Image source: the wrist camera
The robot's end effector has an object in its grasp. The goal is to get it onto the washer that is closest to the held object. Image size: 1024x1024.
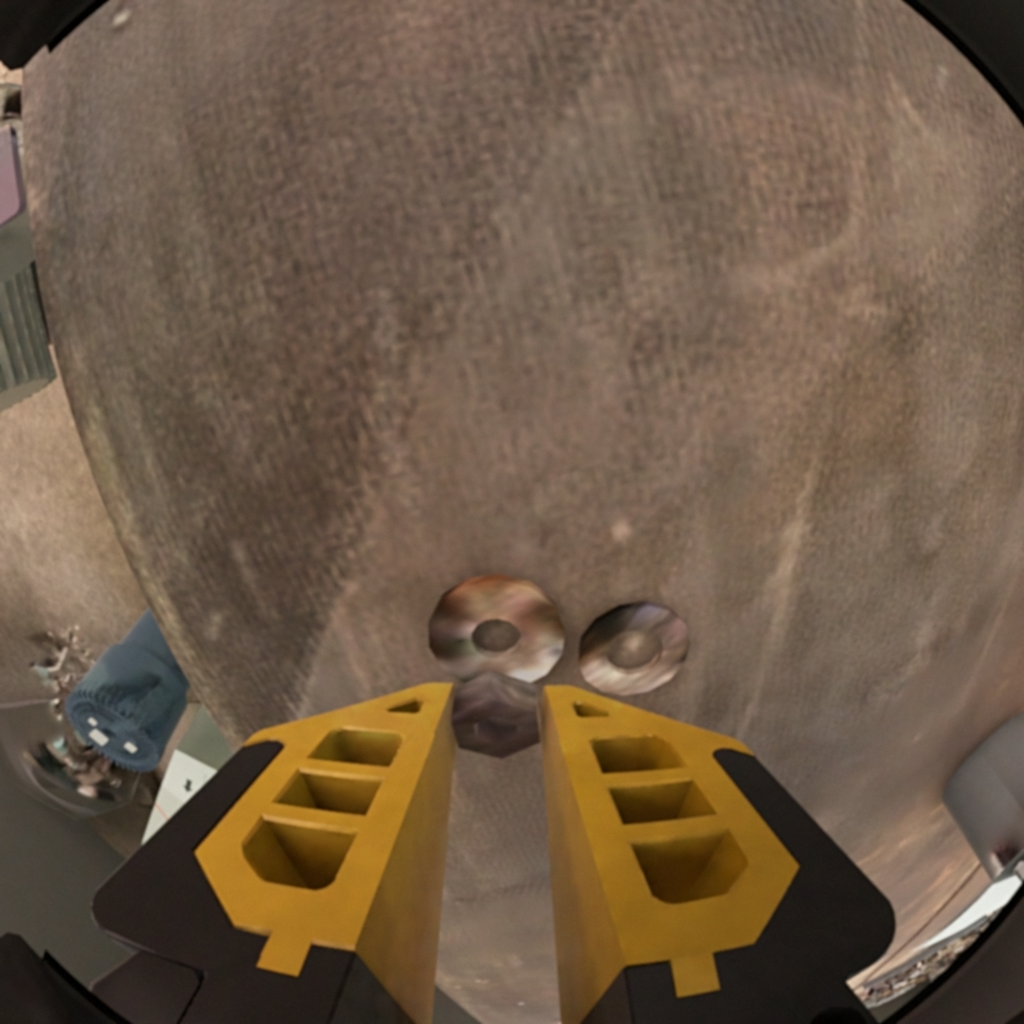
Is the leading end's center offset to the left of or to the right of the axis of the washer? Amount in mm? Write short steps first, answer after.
Leading end at x=496, y=702, washer at x=496, y=639
Gap along the axis ≈ 19.6 mm
Pushed straight on, it lands at x=496, y=640
Its miss has a component of 0.4 px right
Scale that way ≈ 4.64 px/mm
Offset = 0.4 / 4.64 = 0.1 mm
Final answer: 0.1 mm right

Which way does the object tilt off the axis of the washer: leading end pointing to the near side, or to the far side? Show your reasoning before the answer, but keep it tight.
If it were straight, the object would be seen about 44° from end-on
It's seen about 49° from end-on
Its tail end leans 49 - 44 = 5° to the far side, so its leading end points to the near side
Final answer: Near side

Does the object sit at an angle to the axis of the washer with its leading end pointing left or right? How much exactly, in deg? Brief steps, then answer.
Leading end at x=496, y=702
10 mm back along its center line: x=495, y=745
If it were straight, that would be at x=497, y=742
The difference has a component of 1.2 px left
At about 5.82 px/mm, that's 1.2 / 5.82 = 0.2 mm
Its tail end leans asin(0.2 / 10) = 1° that way, so its leading end points right
Final answer: 1° right

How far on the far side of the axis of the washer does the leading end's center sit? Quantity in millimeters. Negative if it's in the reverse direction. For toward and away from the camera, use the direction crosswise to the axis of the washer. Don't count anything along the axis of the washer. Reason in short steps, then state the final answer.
Leading end at x=496, y=702, washer at x=496, y=639
Gap along the axis ≈ 19.6 mm
Pushed straight on, it lands at x=496, y=640
Its miss has a component of 1.5 px to the far side
Scale that way ≈ 3.67 px/mm
Offset = 1.5 / 3.67 = 0.4 mm
Final answer: 0.4
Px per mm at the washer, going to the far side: 3.7
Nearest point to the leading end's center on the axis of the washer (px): x=496, y=701
